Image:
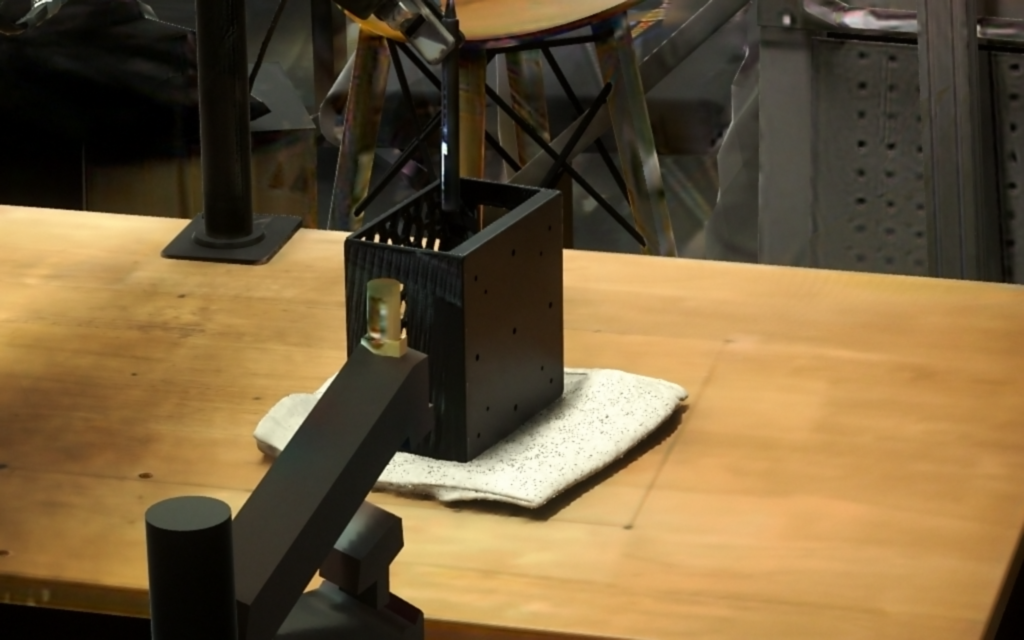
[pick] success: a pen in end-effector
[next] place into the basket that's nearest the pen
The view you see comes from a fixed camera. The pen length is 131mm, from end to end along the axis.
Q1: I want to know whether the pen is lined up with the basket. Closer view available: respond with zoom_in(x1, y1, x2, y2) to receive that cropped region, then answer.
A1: zoom_in(170, 70, 540, 440)
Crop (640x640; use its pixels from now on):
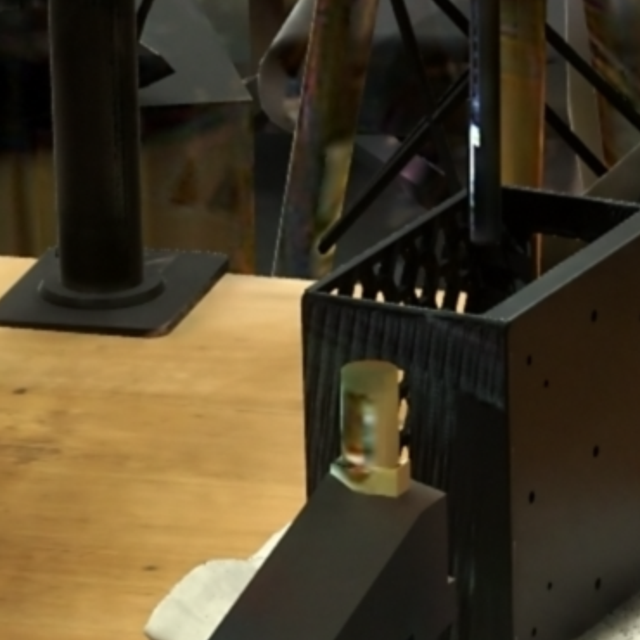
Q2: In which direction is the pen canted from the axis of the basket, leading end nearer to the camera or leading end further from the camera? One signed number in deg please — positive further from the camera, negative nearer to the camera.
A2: -9
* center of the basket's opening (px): (482, 249)
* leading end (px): (485, 243)
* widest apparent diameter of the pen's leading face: 30 px
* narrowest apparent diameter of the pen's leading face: 5 px
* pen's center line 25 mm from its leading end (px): (485, 171)
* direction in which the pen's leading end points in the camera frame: [0.00, 0.98, 0.20]
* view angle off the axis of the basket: 71 degrees
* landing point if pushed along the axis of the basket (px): (486, 246)
